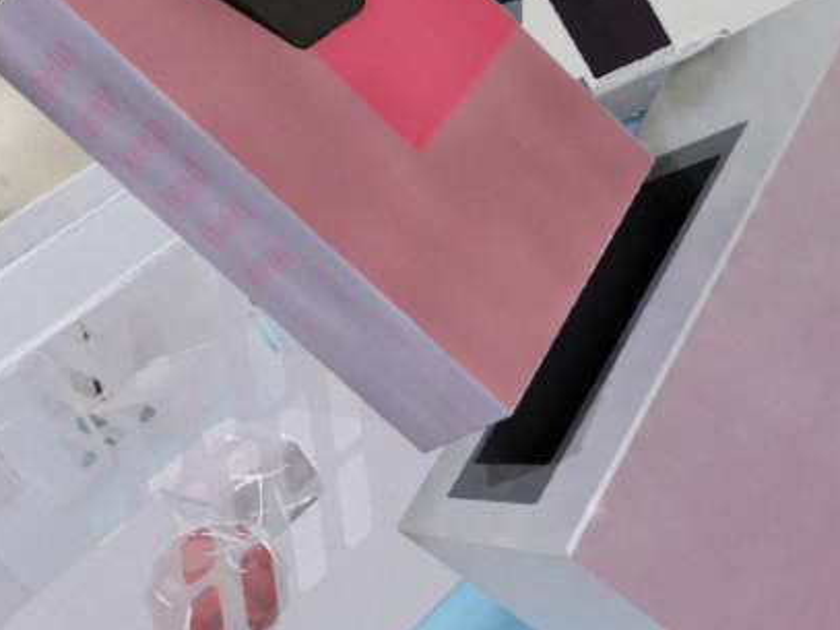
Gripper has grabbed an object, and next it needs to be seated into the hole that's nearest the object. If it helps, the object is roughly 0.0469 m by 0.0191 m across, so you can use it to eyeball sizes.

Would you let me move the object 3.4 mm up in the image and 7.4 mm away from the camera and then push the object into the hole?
Not yet. Tilt the object's tail end 4° down in the image and 3° toward the camera, pivoting on its leading end. Twist it 15° clockwise, as seen from its tail end. Then make that move, and slide it straight in.

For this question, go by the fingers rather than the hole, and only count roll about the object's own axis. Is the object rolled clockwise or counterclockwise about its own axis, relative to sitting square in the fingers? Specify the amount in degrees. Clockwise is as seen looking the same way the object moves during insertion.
0°
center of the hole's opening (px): (598,308)
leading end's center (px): (546,299)
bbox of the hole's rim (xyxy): [472, 152, 722, 464]
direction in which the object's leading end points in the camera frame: [0.72, 0.68, 0.15]
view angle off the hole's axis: 69°

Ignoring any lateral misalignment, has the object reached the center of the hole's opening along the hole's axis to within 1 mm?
no
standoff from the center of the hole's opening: 9.0 mm
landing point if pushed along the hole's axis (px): (598,340)
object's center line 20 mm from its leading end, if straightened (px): (427,203)
